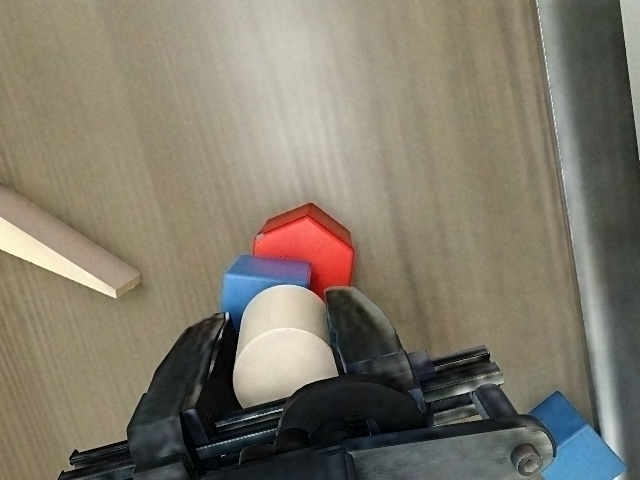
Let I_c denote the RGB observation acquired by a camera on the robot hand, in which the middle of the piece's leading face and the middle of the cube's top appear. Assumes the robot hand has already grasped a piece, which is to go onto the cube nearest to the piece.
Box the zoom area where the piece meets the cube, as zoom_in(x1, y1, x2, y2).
zoom_in(180, 200, 430, 450)
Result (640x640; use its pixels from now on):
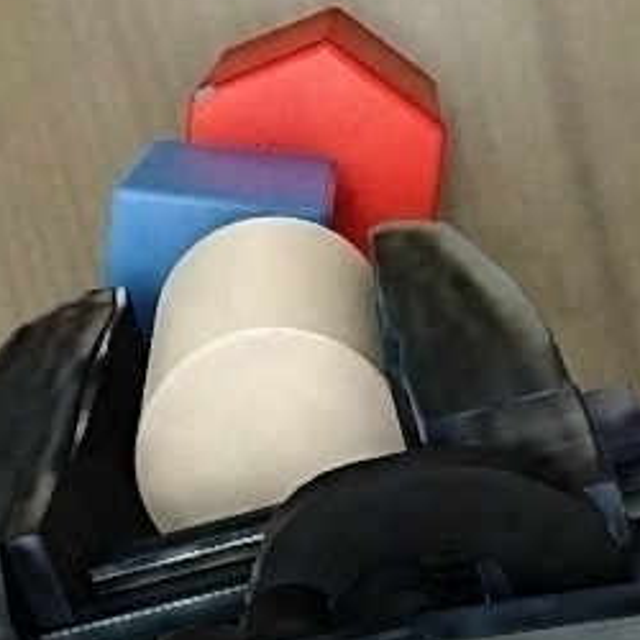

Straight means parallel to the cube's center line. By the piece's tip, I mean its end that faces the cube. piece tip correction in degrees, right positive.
6.7

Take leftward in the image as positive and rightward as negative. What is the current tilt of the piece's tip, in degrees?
6.7°

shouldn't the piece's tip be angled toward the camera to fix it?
no

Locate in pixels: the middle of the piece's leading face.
(271, 325)

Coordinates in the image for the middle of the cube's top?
(208, 312)

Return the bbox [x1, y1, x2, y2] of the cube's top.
[89, 182, 331, 437]

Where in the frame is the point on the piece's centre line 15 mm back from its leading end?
(270, 388)

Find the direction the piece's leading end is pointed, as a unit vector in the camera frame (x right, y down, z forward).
[-0.06, -0.31, 0.95]

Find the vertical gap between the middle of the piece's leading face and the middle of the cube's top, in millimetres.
3.3

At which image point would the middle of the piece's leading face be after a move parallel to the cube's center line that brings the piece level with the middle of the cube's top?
(273, 315)
